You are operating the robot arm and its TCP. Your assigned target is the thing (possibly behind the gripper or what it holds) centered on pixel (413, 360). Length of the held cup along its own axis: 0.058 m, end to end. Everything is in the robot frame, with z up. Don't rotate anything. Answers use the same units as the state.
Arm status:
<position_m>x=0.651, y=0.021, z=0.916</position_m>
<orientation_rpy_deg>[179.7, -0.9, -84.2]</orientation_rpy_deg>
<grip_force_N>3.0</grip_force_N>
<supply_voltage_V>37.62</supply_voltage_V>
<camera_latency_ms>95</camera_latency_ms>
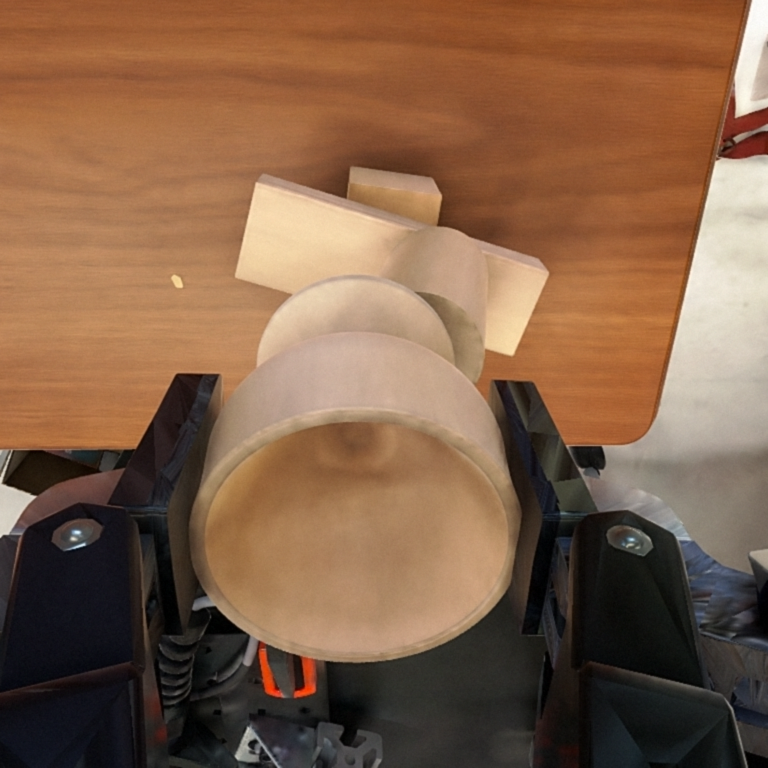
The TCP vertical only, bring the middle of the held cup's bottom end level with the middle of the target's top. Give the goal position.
x=0.651, y=0.021, z=0.914
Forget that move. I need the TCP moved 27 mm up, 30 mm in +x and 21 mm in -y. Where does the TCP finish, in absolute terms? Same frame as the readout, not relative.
x=0.681, y=0.000, z=0.943
